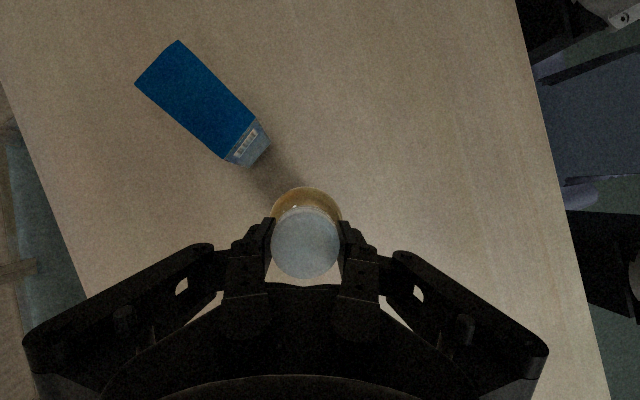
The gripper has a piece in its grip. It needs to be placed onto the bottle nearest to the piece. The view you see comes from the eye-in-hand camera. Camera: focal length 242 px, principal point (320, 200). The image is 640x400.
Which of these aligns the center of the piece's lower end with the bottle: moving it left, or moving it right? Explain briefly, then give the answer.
Leading end at (305, 236), bottle at (310, 232)
Gap along the axis ≈ 4.9 mm
Pushed straight on, it lands at (305, 235)
Its miss has a component of 5.8 px left
Scale that way ≈ 1.5 px/mm
Offset = 5.8 / 1.5 = 3.9 mm
So: Right

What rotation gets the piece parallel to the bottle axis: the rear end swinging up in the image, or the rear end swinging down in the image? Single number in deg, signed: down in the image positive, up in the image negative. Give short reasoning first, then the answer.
Leading end at (305, 236)
20 mm back along its center line: (305, 247)
If it were straight, that would be at (307, 243)
The difference has a component of 4.3 px down in the image
At about 1.77 px/mm, that's 4.3 / 1.77 = 2.4 mm
Its rear end leans asin(2.4 / 20) = 7° that way, so its leading end points up in the image
So: -7

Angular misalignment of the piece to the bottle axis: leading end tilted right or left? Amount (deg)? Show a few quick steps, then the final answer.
Leading end at (305, 236)
20 mm back along its center line: (305, 247)
If it were straight, that would be at (307, 243)
The difference has a component of 2.6 px left
At about 1.78 px/mm, that's 2.6 / 1.78 = 1.5 mm
Its rear end leans asin(1.5 / 20) = 4° that way, so its leading end points right
So: 4° right

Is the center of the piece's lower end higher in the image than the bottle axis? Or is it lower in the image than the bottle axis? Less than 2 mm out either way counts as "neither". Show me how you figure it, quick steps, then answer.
Leading end at (305, 236), bottle at (310, 232)
Gap along the axis ≈ 4.9 mm
Pushed straight on, it lands at (305, 235)
Its miss has a component of 2.3 px down in the image
Scale that way ≈ 1.5 px/mm
Offset = 2.3 / 1.5 = 1.5 mm
So: neither
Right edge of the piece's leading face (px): (337, 236)
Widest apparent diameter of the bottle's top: 53 px
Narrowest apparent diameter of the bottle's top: 52 px
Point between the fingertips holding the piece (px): (305, 236)
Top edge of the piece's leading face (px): (305, 205)
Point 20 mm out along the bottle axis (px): (313, 238)
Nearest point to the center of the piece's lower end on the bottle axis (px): (311, 234)
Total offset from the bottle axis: 4.1 mm
